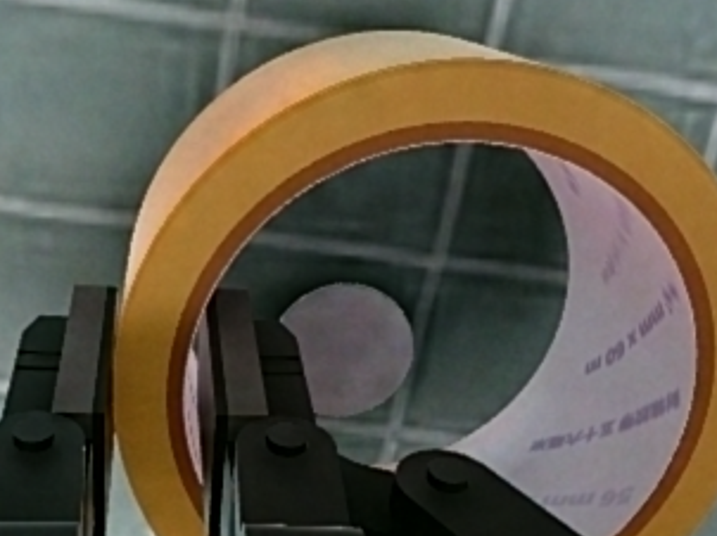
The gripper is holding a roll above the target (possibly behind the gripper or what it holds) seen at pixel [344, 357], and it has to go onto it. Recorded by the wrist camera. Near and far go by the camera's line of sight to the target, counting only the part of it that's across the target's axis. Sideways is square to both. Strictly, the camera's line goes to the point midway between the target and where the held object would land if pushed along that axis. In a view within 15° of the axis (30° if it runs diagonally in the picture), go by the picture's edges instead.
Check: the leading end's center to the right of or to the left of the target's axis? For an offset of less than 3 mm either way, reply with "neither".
right

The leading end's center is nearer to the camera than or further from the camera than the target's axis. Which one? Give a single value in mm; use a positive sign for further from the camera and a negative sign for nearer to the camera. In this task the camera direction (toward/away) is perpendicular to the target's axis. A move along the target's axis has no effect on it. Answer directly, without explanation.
-12

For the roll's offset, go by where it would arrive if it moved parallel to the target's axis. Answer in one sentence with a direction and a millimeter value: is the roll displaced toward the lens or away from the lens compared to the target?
It is displaced 12 mm toward the lens.

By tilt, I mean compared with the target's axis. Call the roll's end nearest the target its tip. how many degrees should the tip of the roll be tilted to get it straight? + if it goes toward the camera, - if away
+4°

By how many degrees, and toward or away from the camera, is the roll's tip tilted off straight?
4 degrees, away from the camera.
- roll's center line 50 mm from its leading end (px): (432, 389)
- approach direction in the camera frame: [-0.02, -0.45, 0.89]
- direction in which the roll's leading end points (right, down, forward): [-0.01, -0.38, 0.92]
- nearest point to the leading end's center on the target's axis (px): (346, 364)
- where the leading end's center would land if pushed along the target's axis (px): (372, 285)
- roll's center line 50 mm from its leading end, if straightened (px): (435, 410)
